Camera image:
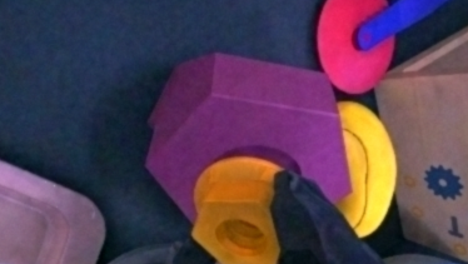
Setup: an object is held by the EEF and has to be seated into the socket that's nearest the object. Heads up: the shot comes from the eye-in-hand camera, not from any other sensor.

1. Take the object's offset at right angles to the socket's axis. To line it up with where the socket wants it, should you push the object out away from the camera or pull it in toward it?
Push out
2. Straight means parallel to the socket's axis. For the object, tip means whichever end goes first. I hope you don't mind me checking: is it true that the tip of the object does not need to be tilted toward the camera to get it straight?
No
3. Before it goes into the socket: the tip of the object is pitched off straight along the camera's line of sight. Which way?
Away from the lens
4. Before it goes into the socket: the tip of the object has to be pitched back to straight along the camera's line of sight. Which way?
Toward the lens
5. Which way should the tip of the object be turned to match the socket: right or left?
Left
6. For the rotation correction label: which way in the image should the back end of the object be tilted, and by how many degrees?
Right, 14.8°
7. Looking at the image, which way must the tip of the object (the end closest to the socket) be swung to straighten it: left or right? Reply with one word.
left
